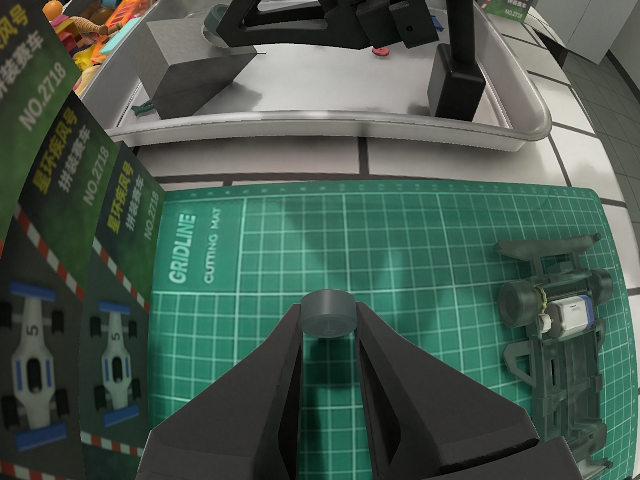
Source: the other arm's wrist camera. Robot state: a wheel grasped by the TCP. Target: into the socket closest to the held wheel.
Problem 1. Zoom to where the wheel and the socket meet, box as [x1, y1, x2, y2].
[160, 0, 260, 100]
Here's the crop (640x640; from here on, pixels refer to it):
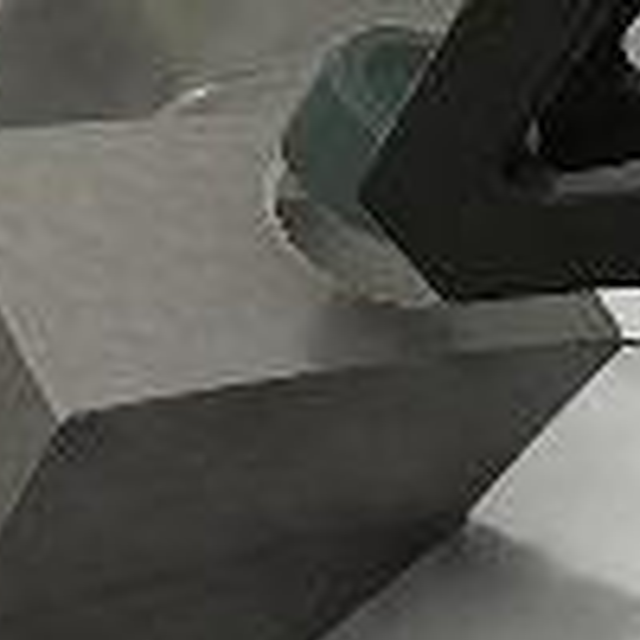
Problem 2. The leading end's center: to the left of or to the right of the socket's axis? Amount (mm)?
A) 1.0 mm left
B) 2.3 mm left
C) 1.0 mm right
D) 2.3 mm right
B
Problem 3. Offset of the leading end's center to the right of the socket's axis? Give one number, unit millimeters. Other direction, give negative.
-2.3
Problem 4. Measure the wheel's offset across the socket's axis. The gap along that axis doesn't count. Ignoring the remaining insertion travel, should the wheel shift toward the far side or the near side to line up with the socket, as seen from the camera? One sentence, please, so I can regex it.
It should shift toward the far side.
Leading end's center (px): [382, 177]
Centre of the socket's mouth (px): [375, 225]
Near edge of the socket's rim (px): [334, 279]
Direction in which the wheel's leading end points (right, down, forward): [-0.64, 0.26, 0.72]
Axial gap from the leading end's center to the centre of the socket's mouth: 9.4 mm
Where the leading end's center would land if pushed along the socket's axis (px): [332, 244]
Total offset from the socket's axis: 6.8 mm
